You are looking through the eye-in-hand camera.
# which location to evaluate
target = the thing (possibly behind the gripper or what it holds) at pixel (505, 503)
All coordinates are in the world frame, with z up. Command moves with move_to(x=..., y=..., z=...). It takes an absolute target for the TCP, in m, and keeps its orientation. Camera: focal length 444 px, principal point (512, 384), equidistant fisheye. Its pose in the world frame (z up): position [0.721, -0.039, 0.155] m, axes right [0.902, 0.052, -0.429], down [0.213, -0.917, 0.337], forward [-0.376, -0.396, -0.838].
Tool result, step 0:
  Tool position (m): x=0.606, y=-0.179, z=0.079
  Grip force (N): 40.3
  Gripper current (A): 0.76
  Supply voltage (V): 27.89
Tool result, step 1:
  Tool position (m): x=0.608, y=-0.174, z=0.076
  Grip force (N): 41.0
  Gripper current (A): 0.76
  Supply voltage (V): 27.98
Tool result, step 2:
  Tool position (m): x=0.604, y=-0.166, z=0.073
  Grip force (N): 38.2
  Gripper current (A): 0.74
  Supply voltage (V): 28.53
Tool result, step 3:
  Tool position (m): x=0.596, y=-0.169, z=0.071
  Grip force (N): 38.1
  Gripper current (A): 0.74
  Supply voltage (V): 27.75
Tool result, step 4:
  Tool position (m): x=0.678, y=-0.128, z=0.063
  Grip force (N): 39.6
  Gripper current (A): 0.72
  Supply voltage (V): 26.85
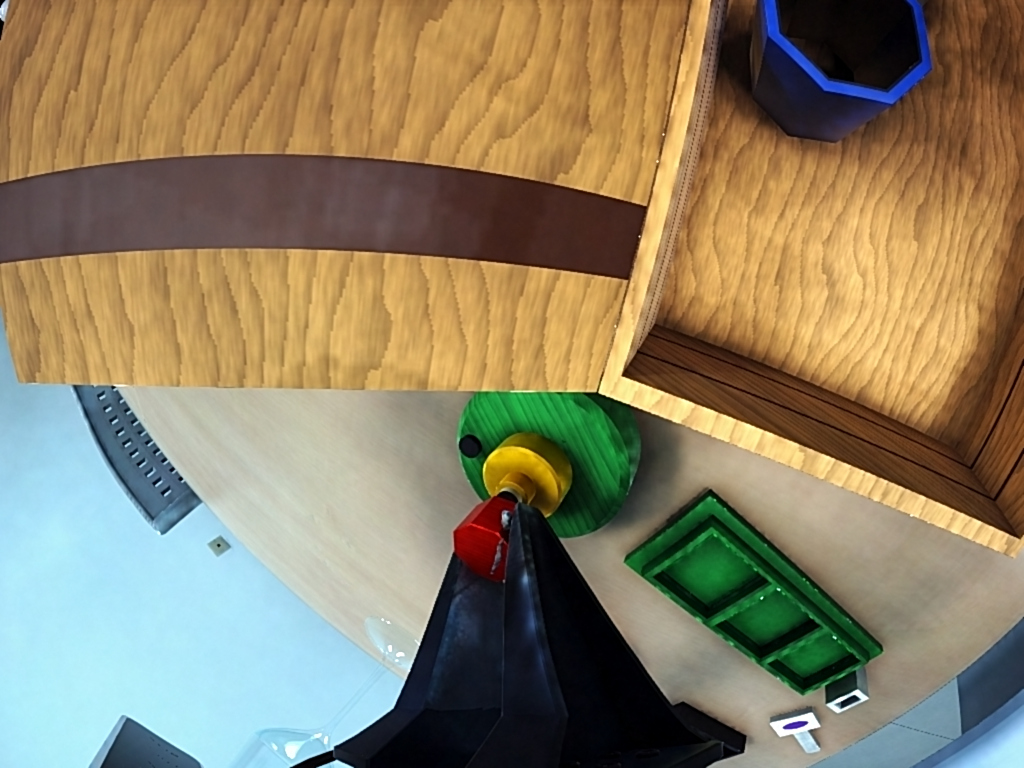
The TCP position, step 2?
x=0.604, y=-0.166, z=0.073
